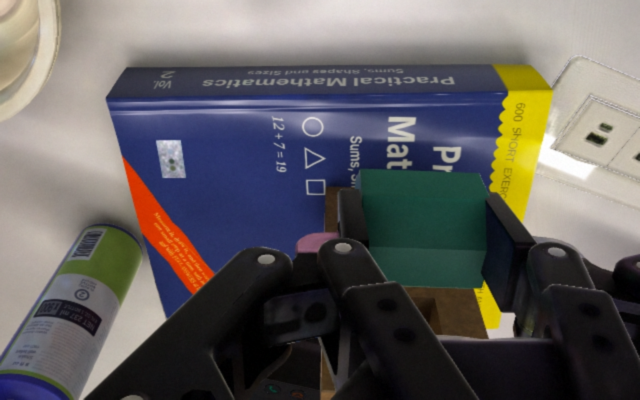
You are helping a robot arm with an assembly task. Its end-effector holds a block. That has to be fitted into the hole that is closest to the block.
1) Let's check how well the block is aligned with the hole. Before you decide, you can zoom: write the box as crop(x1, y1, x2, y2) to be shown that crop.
crop(250, 50, 600, 400)
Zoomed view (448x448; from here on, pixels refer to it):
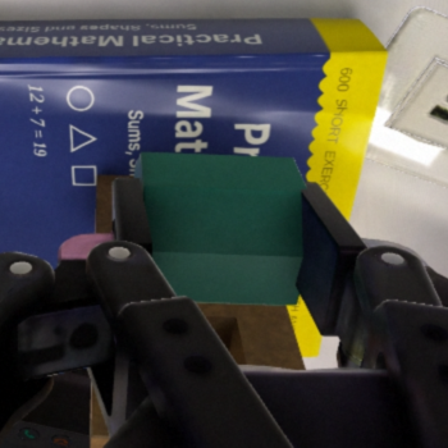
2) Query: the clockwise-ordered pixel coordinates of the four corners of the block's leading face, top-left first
(129, 259), (265, 264), (279, 309), (132, 304)
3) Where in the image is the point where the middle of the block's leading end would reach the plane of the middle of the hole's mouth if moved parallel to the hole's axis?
(184, 383)
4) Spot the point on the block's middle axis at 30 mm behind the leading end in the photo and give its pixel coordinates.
(217, 196)
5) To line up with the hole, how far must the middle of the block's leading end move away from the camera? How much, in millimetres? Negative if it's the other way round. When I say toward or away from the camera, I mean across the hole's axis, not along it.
9.4
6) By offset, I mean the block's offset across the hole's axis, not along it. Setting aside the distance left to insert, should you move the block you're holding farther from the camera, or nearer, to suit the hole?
Farther
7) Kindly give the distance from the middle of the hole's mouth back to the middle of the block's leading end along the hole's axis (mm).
43.9 mm
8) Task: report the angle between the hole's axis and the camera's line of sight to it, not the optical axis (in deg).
41°
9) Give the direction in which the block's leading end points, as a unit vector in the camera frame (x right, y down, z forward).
[-0.04, 0.82, 0.57]
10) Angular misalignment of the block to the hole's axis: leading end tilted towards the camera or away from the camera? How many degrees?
towards, 1°
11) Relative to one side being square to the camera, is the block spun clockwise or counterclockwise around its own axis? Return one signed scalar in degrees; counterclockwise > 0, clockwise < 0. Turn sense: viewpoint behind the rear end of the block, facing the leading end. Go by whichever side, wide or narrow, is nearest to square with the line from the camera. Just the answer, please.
14
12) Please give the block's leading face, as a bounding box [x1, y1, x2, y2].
[129, 259, 279, 309]
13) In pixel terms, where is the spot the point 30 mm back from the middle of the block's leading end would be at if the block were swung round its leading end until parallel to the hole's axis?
(216, 197)
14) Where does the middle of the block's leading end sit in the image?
(201, 283)
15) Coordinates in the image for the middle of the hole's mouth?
(182, 359)
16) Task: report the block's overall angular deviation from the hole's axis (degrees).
1°
